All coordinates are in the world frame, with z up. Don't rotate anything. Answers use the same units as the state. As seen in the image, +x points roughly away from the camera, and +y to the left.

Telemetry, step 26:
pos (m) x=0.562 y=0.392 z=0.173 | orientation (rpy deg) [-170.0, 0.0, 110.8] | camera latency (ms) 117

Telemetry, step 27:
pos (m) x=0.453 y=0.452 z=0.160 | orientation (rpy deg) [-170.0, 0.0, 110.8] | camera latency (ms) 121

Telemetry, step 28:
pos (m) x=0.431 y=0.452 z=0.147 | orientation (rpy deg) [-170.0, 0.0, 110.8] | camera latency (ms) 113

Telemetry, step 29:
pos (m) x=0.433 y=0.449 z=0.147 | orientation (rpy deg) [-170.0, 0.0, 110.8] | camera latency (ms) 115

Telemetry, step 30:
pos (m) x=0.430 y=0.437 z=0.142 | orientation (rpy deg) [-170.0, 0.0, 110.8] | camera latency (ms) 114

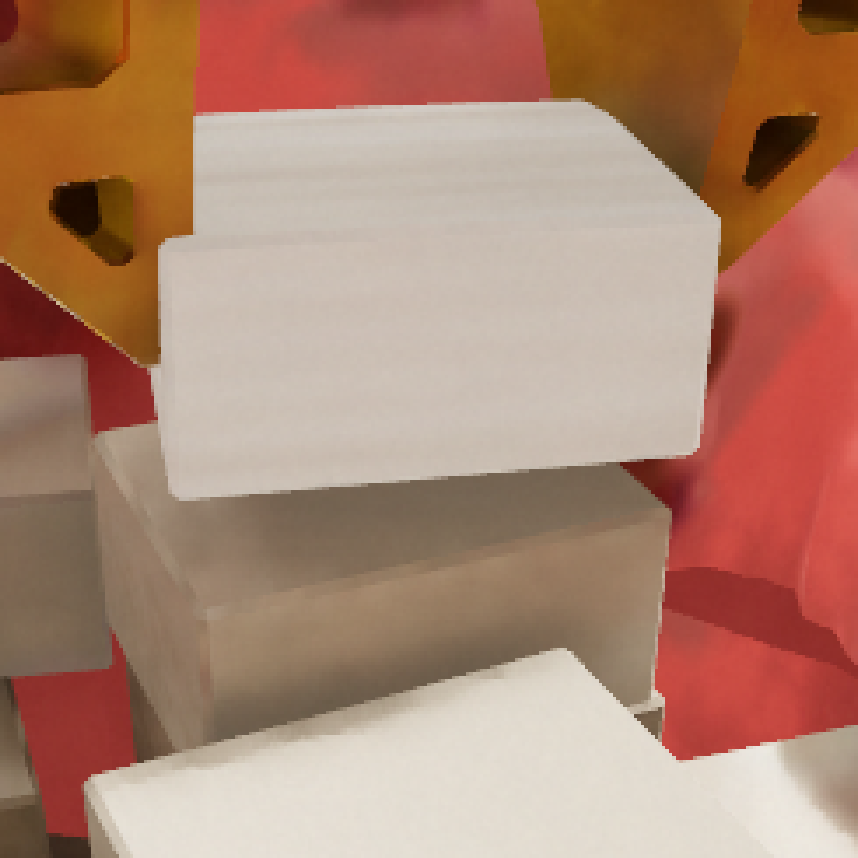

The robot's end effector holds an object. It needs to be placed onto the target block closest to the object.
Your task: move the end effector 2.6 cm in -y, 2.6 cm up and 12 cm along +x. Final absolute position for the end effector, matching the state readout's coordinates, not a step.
x=0.550 y=0.411 z=0.168
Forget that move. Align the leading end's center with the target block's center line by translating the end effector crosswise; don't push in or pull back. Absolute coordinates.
x=0.430 y=0.439 z=0.142
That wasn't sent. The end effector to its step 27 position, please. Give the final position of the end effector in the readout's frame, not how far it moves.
x=0.453 y=0.452 z=0.160
